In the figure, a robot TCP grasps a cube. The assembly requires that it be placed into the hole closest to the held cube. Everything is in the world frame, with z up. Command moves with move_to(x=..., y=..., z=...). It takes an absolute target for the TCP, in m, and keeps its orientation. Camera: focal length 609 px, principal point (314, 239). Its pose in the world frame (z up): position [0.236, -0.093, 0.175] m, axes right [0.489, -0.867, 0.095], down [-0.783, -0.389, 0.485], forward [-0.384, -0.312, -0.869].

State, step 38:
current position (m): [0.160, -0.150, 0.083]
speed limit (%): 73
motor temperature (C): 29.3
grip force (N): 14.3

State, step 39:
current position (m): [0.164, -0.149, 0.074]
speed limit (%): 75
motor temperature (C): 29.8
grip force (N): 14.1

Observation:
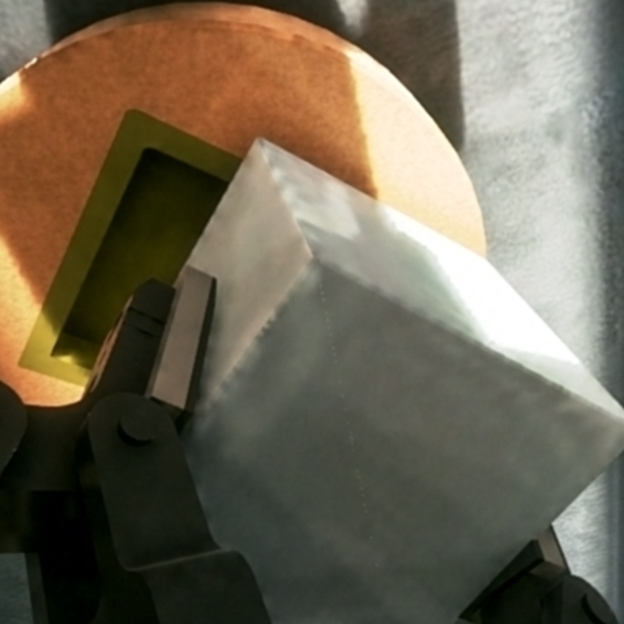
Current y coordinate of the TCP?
-0.149
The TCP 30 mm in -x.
move_to(x=0.134, y=-0.149, z=0.074)
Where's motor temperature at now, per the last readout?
29.8 C
